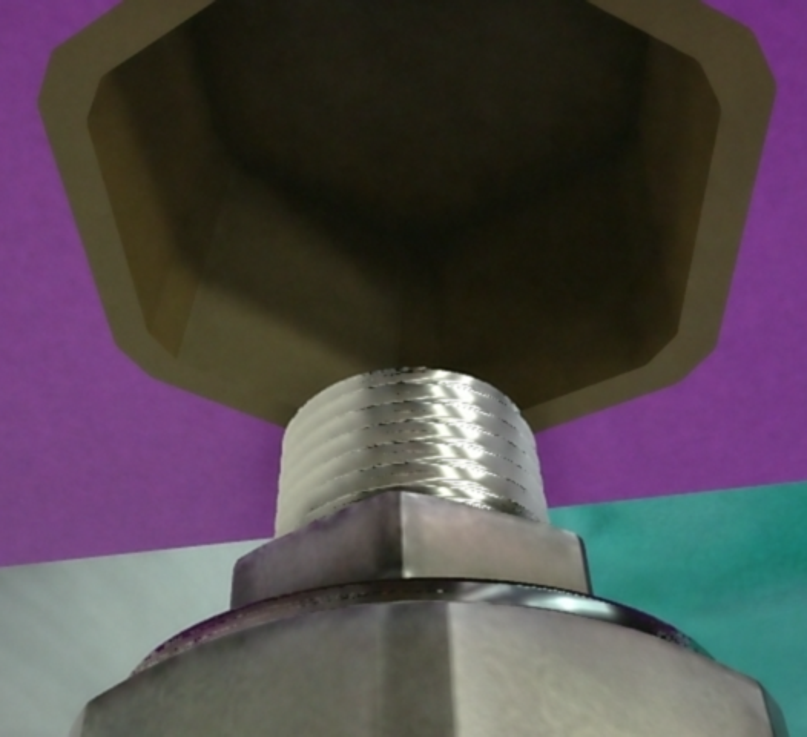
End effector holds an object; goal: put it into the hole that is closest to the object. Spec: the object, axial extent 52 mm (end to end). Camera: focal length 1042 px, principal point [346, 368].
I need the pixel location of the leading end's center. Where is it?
[407, 446]

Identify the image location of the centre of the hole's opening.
[398, 234]

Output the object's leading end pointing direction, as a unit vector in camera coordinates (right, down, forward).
[0.00, -0.74, 0.67]

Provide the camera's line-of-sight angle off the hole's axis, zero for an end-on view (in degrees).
38

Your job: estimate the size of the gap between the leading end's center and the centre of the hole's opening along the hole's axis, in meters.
0.007

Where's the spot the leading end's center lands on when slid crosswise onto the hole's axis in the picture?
[393, 295]

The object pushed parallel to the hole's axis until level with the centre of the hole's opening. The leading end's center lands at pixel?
[411, 384]

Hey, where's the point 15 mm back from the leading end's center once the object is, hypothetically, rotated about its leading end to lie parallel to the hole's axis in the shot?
[395, 610]

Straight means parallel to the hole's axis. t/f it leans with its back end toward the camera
false

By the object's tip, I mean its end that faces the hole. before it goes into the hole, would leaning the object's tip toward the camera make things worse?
yes

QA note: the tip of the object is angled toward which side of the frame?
Left

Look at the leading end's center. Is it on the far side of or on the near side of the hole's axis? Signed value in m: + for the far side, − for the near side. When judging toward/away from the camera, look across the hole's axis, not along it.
0.016

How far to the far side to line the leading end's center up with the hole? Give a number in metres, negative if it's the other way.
-0.016
